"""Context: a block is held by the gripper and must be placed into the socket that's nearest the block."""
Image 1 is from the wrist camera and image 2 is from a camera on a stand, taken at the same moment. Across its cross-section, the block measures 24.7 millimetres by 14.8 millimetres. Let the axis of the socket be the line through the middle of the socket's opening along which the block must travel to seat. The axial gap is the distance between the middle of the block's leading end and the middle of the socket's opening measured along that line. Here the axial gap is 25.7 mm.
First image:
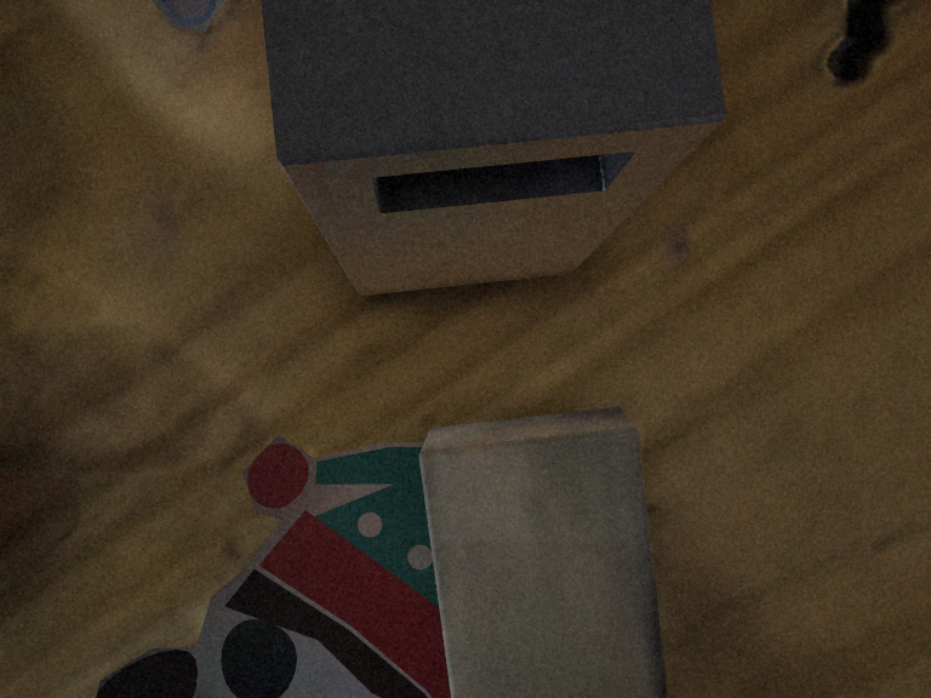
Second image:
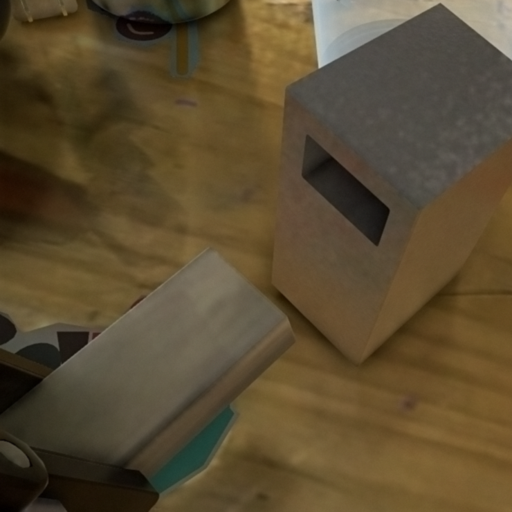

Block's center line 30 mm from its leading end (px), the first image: [555, 669]
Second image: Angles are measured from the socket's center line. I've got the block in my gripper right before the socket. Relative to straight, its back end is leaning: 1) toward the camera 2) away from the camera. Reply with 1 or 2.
2
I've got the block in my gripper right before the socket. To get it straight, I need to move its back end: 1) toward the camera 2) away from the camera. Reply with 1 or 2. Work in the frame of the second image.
1
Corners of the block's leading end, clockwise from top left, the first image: [428, 427], [622, 404], [639, 426], [417, 452]
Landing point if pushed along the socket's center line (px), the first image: [501, 214]
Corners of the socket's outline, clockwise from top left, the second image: [306, 132], [390, 209], [377, 247], [301, 176]
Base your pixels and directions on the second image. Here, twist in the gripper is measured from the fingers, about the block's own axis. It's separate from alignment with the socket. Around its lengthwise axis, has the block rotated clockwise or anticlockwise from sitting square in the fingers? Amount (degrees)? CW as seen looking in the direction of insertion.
Clockwise, 5 degrees
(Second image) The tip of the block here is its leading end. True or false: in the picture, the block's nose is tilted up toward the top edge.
True
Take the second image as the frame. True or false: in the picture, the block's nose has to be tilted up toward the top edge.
False
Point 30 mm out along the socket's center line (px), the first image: [532, 472]
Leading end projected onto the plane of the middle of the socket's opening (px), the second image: [339, 230]
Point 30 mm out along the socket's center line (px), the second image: [233, 268]
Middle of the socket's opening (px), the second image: [343, 191]
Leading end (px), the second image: [254, 294]
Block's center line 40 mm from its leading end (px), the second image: [95, 432]
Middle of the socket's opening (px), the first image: [498, 184]
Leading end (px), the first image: [526, 427]
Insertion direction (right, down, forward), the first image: [-0.11, -0.99, 0.07]
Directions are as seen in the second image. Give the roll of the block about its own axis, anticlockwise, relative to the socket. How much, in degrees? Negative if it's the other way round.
6
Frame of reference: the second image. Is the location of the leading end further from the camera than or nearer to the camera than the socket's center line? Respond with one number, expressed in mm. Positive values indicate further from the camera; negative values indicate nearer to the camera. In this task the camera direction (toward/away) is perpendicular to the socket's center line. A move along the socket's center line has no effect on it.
13.2
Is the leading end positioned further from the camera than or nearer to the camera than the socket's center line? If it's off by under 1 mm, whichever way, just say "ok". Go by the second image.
Further
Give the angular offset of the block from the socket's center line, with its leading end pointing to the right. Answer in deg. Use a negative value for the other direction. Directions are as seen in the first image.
0
